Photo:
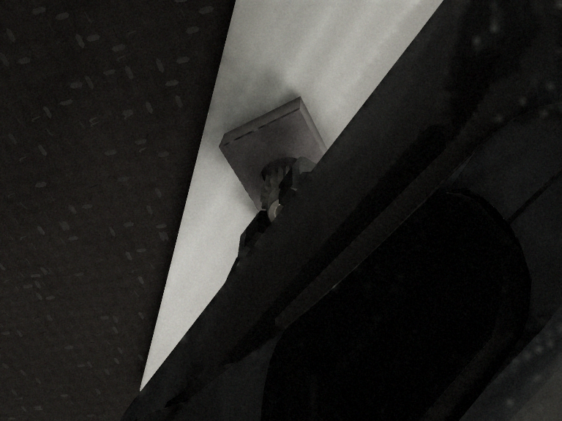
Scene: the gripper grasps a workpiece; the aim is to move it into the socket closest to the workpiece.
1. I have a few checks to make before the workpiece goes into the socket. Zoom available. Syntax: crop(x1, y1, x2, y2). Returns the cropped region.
crop(220, 130, 350, 260)
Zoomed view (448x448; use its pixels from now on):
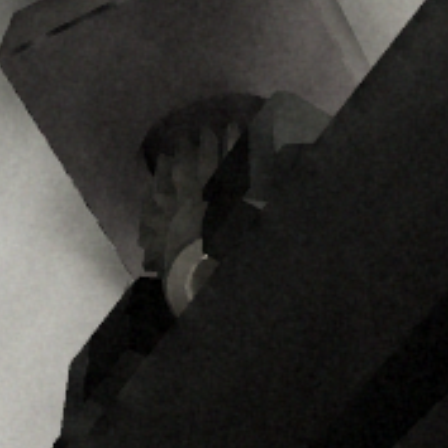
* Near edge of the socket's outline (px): (238, 92)
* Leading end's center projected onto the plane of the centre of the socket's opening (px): (233, 199)
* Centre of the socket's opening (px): (230, 180)

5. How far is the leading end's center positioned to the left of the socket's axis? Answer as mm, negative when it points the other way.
-0.6
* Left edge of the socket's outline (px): (133, 172)
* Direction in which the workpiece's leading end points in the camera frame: [0.02, -0.51, 0.86]
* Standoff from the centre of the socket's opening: 1.1 mm
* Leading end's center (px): (232, 203)

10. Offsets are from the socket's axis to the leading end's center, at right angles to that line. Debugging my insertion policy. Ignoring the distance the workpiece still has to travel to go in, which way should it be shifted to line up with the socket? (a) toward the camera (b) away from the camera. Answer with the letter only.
a

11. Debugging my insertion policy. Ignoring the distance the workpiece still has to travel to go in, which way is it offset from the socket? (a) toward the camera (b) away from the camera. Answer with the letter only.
b
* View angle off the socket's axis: 27°
